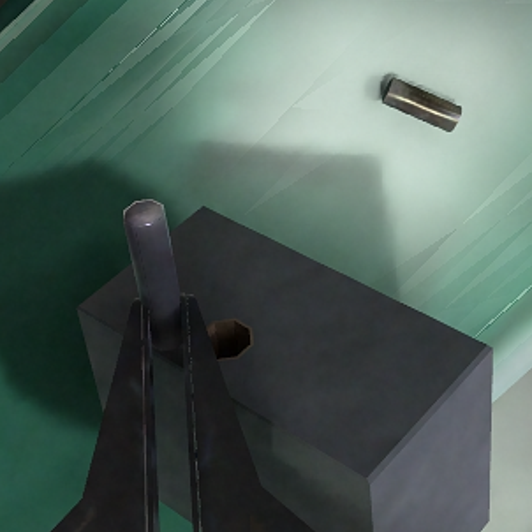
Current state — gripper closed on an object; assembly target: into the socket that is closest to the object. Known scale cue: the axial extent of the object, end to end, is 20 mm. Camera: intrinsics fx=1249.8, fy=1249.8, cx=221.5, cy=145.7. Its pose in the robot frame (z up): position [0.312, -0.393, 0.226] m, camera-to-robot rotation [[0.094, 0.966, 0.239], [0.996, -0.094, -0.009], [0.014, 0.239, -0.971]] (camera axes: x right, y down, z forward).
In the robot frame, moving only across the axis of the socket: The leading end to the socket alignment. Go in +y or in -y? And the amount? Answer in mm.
6.5 mm +y
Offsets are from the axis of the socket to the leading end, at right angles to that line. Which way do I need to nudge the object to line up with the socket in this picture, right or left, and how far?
Right, 6.7 mm
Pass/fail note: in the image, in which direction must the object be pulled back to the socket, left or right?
Right
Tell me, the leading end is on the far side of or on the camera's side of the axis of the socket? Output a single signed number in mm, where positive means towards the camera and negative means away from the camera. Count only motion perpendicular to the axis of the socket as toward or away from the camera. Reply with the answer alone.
+2.1
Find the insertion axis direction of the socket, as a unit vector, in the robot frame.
[0.92, 0.03, -0.39]
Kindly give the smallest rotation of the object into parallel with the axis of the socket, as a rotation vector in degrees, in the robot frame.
[0, 0, 0]
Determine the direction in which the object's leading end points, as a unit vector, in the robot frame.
[0.92, 0.04, -0.39]
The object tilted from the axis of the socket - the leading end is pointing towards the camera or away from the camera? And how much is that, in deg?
0°
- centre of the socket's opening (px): (225, 339)
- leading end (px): (168, 337)
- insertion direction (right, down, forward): [0.11, 0.79, 0.60]
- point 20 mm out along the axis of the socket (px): (205, 216)
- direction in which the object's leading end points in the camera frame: [0.12, 0.79, 0.60]
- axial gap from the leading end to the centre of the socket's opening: 4.2 mm
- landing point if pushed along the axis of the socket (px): (173, 362)
